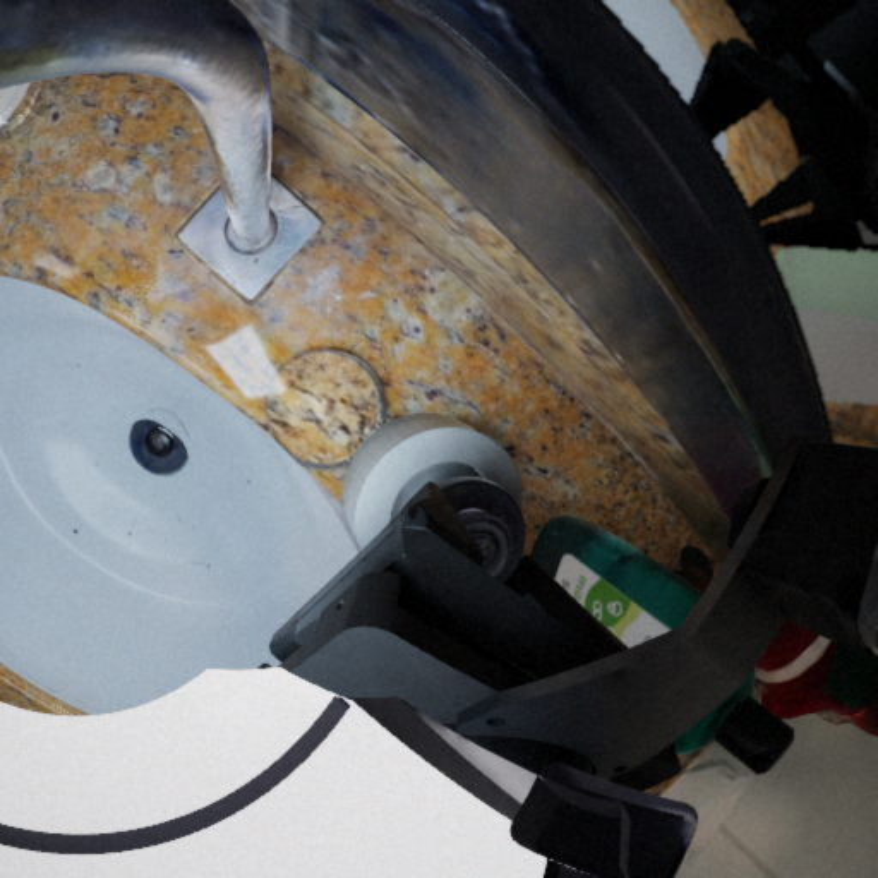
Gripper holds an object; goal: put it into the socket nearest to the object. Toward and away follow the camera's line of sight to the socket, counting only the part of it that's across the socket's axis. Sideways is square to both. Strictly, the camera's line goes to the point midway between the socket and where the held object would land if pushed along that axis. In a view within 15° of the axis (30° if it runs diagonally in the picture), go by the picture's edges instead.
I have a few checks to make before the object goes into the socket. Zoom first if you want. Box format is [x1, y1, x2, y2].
[370, 400, 590, 620]
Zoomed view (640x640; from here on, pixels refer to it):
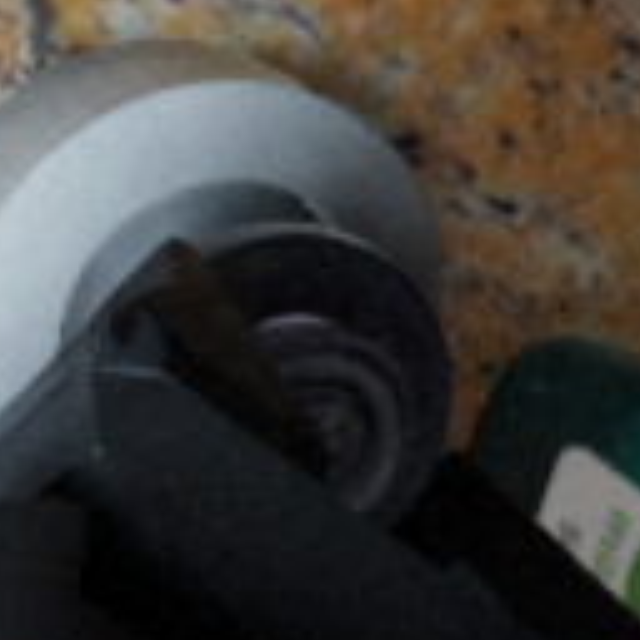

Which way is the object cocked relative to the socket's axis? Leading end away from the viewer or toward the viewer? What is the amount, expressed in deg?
13° away

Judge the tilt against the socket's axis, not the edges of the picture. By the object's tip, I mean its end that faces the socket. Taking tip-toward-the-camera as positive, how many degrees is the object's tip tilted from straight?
-13 degrees

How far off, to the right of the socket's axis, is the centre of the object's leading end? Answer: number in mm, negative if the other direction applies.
0

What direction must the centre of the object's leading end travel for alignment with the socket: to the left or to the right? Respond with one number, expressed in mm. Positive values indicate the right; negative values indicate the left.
0

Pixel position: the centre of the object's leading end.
(275, 399)

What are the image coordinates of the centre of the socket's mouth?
(217, 336)

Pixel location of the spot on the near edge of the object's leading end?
(155, 274)

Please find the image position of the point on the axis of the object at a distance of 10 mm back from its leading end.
(299, 417)

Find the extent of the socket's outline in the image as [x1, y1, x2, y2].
[57, 180, 364, 479]

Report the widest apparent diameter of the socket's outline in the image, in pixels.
327

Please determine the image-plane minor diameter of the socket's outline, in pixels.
276

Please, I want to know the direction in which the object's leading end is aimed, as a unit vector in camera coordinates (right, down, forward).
[-0.26, -0.03, 0.97]

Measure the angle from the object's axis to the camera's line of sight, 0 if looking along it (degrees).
23

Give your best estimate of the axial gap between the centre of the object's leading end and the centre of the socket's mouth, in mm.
23

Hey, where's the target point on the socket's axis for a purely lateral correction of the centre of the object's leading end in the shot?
(277, 400)

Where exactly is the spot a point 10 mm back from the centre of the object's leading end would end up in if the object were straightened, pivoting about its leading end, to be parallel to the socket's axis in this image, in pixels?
(306, 431)

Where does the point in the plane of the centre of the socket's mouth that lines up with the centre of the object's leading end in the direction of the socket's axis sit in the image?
(215, 334)
